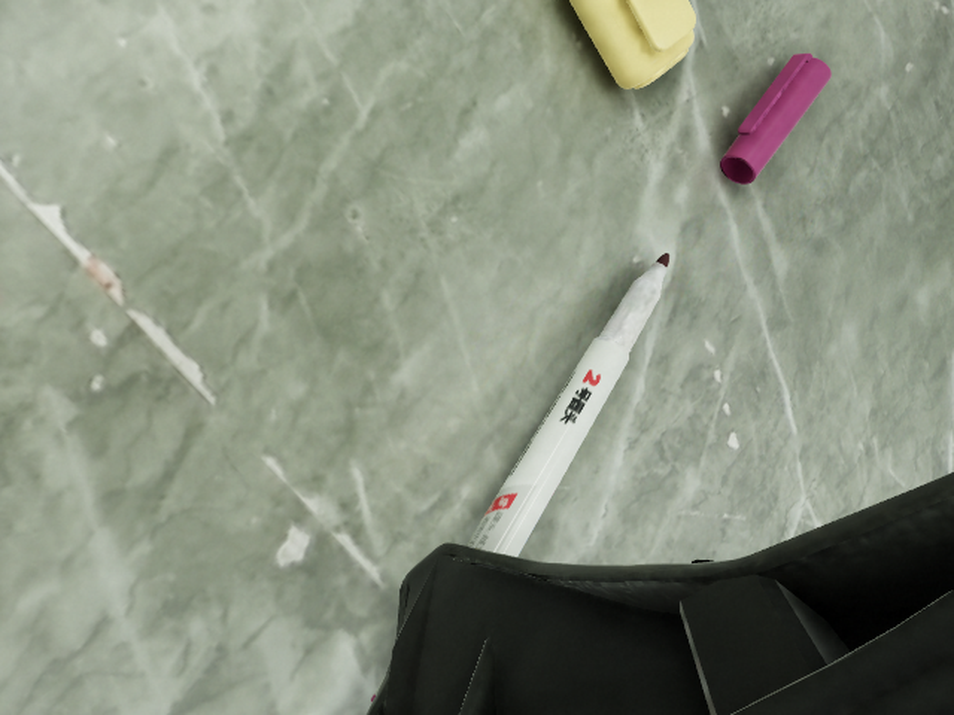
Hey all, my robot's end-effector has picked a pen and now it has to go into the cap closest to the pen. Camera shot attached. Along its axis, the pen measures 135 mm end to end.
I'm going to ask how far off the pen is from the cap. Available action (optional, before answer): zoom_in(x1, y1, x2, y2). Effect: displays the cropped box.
zoom_in(540, 110, 810, 380)
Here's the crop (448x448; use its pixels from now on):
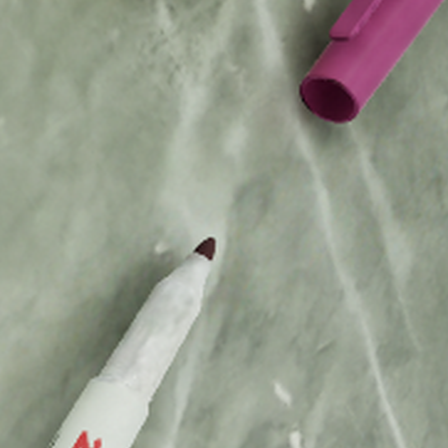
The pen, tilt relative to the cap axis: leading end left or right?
Left
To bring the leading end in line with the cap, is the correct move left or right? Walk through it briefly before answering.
Leading end at (212, 238), cap at (328, 100)
Gap along the axis ≈ 32.8 mm
Pushed straight in, it lands at (319, 94)
Its miss has a component of 10.4 px left
Scale that way ≈ 6.01 px/mm
Offset = 10.4 / 6.01 = 1.7 mm
Answer: Right
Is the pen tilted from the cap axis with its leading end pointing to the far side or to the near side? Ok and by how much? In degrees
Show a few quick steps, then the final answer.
If it were straight, the pen would be seen about 62° from end-on
It's seen about 50° from end-on
Its rear end leans 62 - 50 = 12° to the near side, so its leading end points to the far side
Answer: 12 degrees to the far side
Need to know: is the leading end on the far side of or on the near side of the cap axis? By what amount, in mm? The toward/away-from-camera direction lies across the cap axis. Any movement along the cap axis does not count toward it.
0.1 mm to the near side
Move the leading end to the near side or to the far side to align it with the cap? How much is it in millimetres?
0.1 mm to the far side
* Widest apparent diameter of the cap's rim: 56 px
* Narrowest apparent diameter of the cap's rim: 35 px
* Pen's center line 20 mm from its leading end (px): (160, 326)
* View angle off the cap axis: 54 degrees
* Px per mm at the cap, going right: 6.0
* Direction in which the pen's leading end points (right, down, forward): [0.52, -0.75, 0.41]
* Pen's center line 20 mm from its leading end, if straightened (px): (143, 331)
